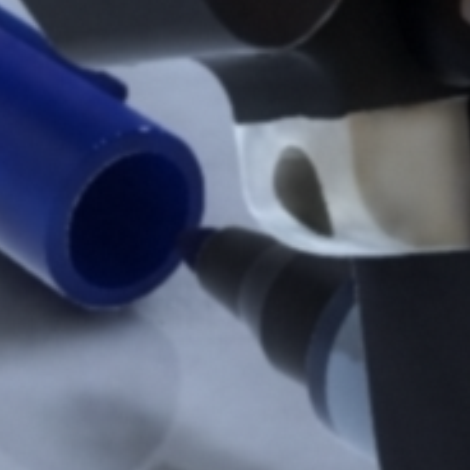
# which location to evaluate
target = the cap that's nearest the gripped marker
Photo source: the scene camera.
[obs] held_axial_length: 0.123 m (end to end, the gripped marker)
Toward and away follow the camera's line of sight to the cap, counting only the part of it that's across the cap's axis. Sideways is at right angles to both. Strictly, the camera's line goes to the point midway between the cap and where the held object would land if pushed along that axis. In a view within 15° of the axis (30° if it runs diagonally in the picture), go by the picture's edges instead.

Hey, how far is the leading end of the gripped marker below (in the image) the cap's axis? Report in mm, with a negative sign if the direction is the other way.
-1
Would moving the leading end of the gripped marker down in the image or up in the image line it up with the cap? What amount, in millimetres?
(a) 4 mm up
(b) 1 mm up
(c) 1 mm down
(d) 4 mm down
c
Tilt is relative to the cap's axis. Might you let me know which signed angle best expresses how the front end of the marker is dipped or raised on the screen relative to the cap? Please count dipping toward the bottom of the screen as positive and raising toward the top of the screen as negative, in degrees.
+3°
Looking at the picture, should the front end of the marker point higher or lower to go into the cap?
higher
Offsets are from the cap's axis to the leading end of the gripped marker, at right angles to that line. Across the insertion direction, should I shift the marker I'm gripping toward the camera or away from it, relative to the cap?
I should shift it away from the camera.
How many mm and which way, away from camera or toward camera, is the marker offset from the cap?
2 mm toward the camera.
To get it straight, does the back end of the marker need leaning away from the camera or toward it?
Away from the camera
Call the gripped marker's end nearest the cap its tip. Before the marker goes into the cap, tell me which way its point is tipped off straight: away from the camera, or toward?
Away
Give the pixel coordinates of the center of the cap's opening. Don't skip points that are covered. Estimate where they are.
(128, 220)
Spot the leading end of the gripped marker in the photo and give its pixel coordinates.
(181, 237)
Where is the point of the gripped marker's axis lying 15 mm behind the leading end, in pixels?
(279, 290)
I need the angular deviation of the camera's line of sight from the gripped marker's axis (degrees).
41
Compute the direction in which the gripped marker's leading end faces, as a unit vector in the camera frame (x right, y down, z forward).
[-0.56, -0.32, 0.76]
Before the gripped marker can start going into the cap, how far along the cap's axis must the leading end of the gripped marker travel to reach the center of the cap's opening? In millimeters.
9 mm
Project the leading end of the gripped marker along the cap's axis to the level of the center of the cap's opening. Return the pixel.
(122, 199)
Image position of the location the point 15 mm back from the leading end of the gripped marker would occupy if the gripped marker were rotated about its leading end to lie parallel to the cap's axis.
(280, 303)
